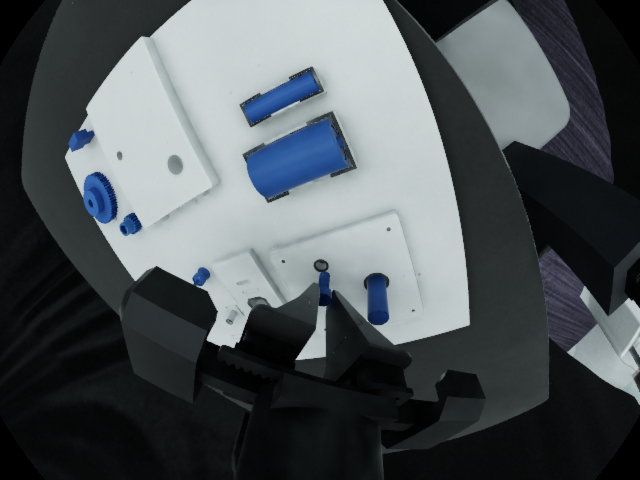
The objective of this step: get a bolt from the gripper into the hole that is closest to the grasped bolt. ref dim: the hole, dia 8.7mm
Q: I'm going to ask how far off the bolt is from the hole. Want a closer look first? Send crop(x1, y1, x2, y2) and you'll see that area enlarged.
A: crop(280, 230, 380, 330)
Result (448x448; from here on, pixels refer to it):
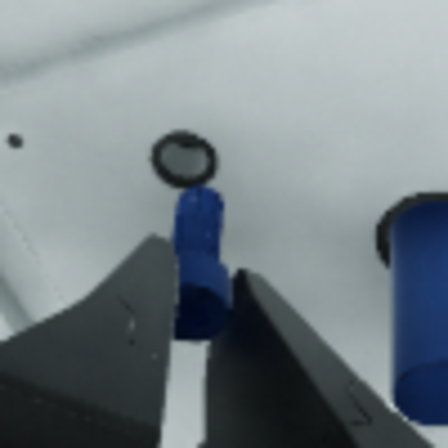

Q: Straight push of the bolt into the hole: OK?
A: No. Swing the bolt's tail end 4° left, pivoting on its leading end. Move the bolt 4.5 mm left. Then slide it straight in.

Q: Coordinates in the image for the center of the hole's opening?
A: [184, 160]

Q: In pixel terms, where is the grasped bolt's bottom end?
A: [200, 204]

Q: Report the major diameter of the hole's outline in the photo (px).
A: 48 px

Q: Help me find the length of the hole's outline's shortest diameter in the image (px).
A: 38 px

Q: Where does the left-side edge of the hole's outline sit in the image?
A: [160, 155]

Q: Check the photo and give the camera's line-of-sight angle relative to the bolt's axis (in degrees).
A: 38°

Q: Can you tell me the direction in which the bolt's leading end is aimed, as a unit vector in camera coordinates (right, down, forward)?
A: [0.08, -0.49, 0.87]

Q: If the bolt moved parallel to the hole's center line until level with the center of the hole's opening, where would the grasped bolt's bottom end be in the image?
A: [208, 167]
